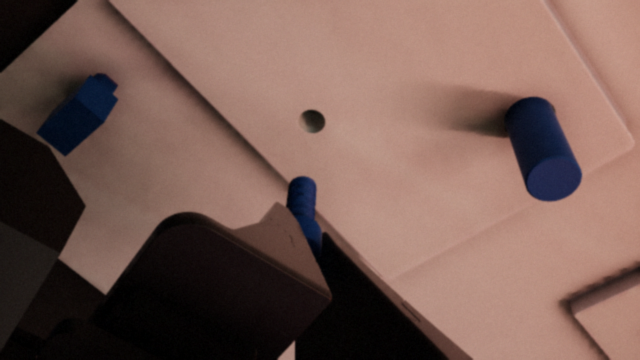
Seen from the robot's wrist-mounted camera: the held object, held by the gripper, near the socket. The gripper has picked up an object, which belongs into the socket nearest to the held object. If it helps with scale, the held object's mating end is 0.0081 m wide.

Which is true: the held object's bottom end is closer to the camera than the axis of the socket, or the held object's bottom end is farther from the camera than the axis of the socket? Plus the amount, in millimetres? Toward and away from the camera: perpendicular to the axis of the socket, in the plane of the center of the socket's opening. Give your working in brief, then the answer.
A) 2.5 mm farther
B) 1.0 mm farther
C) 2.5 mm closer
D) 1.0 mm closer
Leading end at [302, 187], socket at [311, 121]
Gap along the axis ≈ 42.4 mm
Pushed straight in, it lands at [311, 115]
Its miss has a component of 6.5 px closer to the camera
Scale that way ≈ 2.57 px/mm
Offset = 6.5 / 2.57 = 2.5 mm
Final answer: C
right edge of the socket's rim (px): [324, 123]
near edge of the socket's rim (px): [313, 110]
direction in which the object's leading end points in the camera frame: [0.04, -0.58, 0.81]
